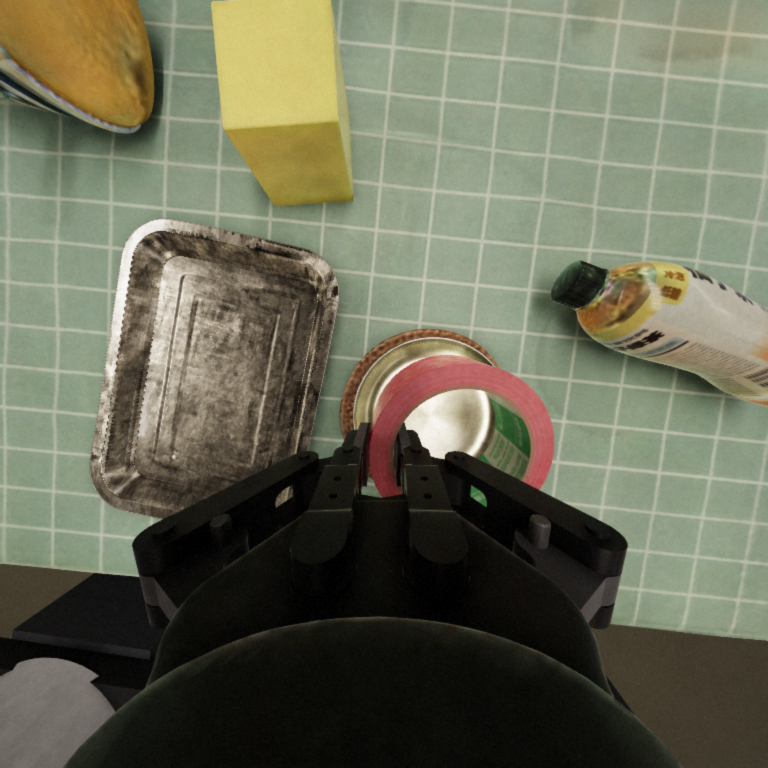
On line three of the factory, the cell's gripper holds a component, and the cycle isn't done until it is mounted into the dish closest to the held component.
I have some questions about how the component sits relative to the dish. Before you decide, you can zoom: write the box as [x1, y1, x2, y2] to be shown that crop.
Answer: [340, 270, 600, 530]
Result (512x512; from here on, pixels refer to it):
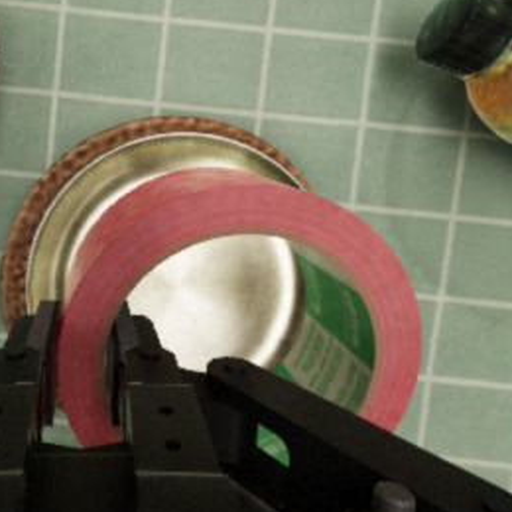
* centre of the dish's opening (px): (183, 291)
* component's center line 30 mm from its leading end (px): (225, 345)
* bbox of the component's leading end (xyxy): [65, 167, 341, 428]
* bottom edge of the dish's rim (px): (181, 439)
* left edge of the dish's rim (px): (30, 291)
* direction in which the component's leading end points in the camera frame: [0.00, -0.22, 0.97]
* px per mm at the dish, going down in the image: 2.3
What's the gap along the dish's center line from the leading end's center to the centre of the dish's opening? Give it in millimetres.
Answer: Unclear at this size: probably 18 to 41 mm. A closer look would help.
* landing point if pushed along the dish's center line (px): (183, 288)
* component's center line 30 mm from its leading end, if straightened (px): (225, 329)
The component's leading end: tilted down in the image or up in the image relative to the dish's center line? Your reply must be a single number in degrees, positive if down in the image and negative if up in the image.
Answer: -10
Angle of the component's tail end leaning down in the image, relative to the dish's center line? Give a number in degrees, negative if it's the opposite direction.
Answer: 10
